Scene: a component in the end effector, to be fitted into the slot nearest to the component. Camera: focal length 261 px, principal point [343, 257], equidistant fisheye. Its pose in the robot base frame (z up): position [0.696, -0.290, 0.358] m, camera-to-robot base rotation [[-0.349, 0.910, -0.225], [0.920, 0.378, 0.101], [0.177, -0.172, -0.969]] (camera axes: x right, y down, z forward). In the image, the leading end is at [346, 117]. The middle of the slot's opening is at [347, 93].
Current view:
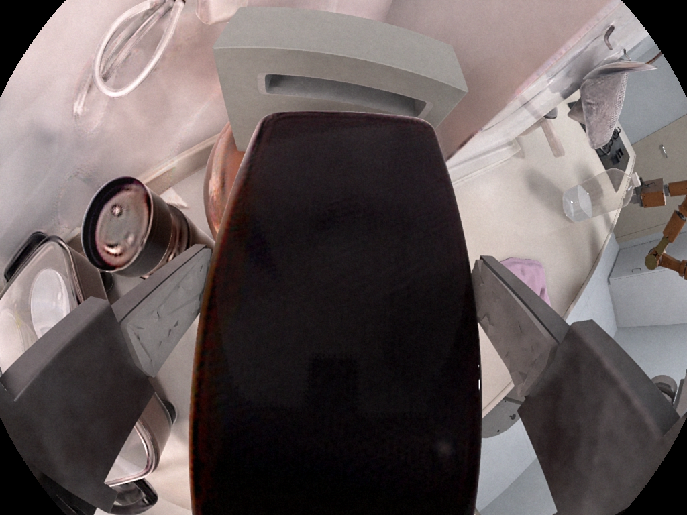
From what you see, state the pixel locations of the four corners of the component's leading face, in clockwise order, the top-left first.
[270, 111], [422, 116], [418, 130], [273, 125]
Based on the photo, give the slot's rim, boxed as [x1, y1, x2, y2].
[264, 73, 428, 118]
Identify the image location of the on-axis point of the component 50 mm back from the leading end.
[342, 203]
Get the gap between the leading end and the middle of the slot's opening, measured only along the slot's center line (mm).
20 mm
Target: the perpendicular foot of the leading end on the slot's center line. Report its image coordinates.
[345, 121]
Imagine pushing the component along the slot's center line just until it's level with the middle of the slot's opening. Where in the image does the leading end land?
[347, 89]
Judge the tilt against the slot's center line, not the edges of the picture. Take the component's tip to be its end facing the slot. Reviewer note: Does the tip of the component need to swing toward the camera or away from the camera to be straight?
The tip needs to swing 15° toward the camera.
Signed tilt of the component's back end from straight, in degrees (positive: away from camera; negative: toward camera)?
-15°
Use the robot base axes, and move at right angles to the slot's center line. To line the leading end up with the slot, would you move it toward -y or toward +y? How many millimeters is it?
0 mm
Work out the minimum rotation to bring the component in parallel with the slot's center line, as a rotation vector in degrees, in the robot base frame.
[-5, 14, 2]
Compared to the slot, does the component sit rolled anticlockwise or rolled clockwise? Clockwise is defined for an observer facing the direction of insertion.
Anticlockwise
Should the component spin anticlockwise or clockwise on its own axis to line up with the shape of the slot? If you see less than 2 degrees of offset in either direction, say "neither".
Clockwise
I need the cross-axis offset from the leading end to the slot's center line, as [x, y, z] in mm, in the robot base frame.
[-0.1, 0.3, -2.6]
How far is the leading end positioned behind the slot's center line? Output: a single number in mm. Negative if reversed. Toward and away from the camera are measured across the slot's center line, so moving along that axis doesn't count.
-3
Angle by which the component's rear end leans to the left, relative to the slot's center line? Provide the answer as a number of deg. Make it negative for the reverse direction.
0
